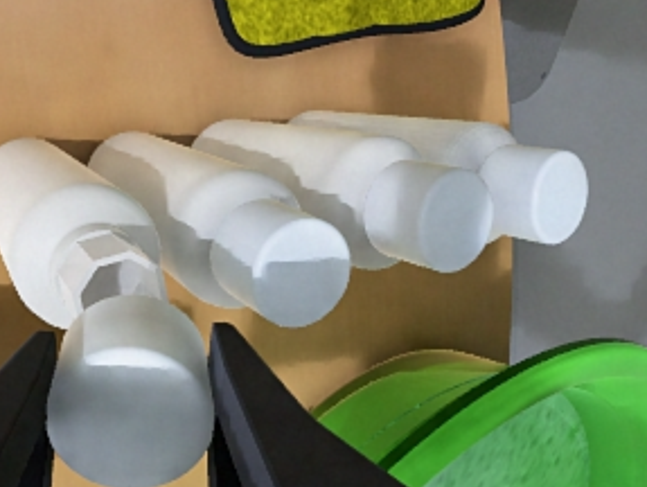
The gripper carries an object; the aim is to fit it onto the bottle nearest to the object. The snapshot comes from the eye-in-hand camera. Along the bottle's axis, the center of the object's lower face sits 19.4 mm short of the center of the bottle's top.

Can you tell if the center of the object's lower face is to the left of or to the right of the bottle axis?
left
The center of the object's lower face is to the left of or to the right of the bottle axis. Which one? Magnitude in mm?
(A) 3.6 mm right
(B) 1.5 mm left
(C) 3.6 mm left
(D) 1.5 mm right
C
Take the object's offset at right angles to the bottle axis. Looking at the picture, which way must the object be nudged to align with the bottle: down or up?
Up
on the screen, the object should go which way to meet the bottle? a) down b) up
b
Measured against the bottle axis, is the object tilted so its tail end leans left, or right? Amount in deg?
18° left
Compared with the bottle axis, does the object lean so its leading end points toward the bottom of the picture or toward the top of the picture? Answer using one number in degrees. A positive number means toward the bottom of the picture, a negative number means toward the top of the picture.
-1
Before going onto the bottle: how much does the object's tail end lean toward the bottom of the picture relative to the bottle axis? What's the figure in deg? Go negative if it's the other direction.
+1
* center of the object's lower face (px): [133, 360]
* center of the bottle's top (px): [122, 299]
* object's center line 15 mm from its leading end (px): [130, 401]
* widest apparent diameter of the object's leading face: 146 px
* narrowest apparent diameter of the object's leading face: 128 px
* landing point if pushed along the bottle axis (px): [104, 322]
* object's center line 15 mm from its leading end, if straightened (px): [161, 397]
